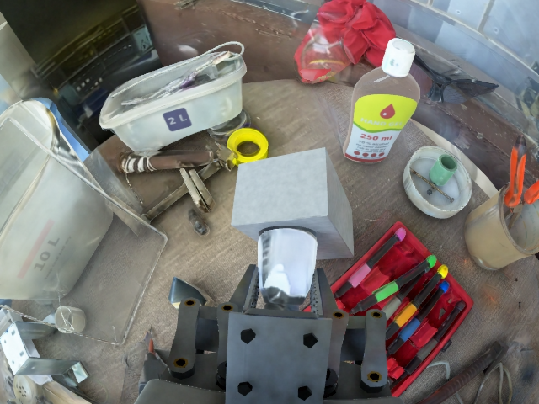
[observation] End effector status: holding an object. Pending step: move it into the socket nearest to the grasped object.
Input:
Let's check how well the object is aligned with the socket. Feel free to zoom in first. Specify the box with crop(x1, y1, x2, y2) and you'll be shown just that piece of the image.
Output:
crop(220, 180, 350, 310)
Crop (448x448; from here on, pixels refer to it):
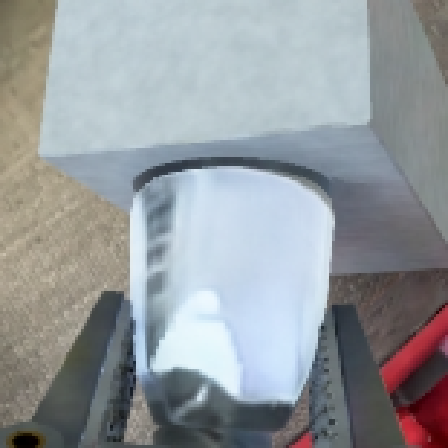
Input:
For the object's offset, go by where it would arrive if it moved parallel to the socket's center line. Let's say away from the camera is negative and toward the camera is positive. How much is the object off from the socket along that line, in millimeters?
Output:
+4.4 mm
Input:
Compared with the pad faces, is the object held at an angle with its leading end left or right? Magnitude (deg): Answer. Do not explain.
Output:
left, 1 deg
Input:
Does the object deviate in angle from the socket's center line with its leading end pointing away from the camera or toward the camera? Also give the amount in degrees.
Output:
away, 1 deg
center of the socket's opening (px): [231, 189]
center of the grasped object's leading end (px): [232, 195]
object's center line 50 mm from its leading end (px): [222, 431]
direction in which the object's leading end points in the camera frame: [0.06, -0.90, 0.43]
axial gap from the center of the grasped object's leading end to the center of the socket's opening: 2.9 mm
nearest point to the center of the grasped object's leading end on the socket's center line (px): [231, 201]
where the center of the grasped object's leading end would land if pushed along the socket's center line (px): [233, 183]
